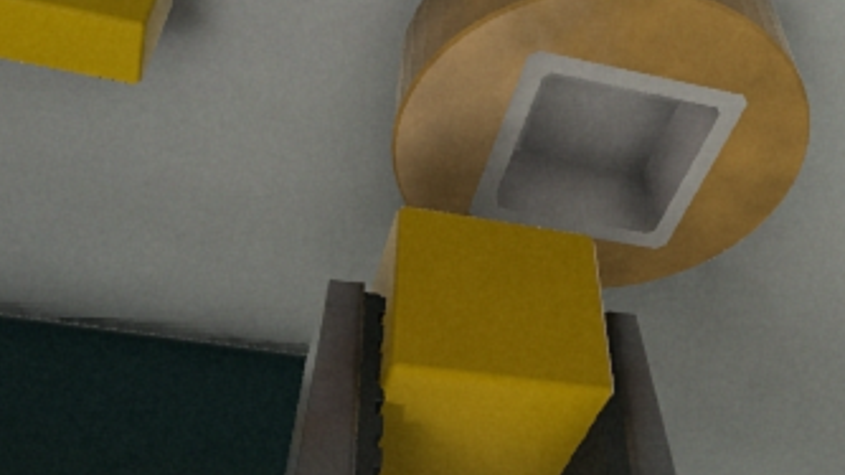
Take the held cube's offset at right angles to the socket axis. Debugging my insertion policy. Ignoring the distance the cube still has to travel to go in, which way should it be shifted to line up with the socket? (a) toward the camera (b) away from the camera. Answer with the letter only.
b
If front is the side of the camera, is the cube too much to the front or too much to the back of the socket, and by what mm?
Too much to the front, 4.2 mm.
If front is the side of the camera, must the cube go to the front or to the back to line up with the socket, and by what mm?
To the back, 4.2 mm.
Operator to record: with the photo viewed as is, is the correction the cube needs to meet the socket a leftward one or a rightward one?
Rightward
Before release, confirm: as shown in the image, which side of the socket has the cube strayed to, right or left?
Left
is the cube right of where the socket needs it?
no
